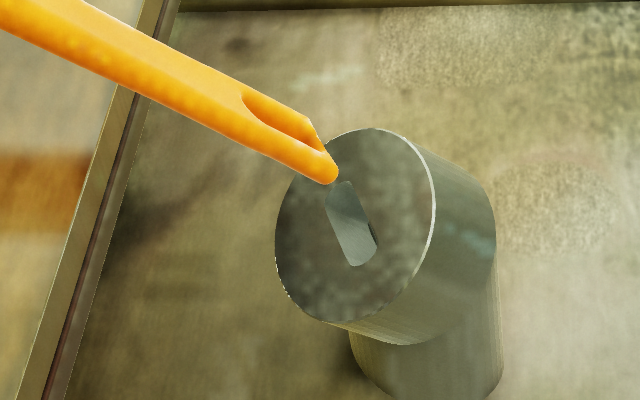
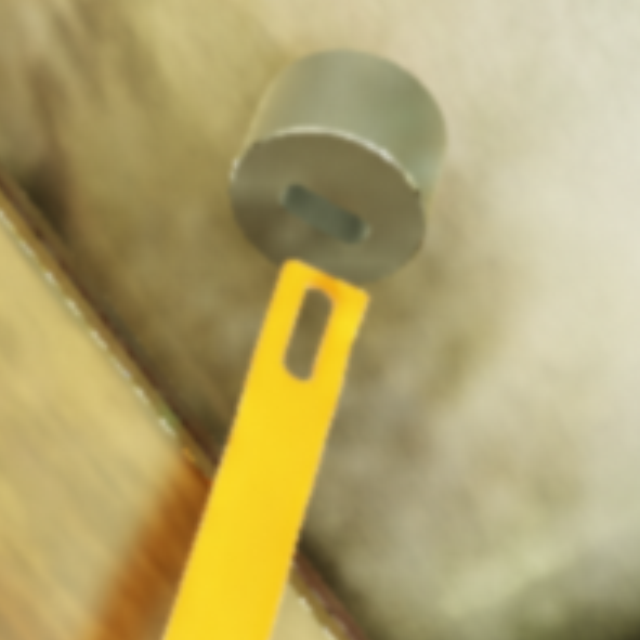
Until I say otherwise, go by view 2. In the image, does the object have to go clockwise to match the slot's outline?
Yes.
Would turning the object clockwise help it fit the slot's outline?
Yes.
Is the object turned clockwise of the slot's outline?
No.
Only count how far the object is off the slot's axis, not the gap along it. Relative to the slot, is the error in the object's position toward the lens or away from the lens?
Toward the lens
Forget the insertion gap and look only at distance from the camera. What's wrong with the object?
Too close to the camera.
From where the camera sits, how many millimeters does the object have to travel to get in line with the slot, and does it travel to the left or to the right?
5.8 mm, to the left
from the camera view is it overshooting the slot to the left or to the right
to the right
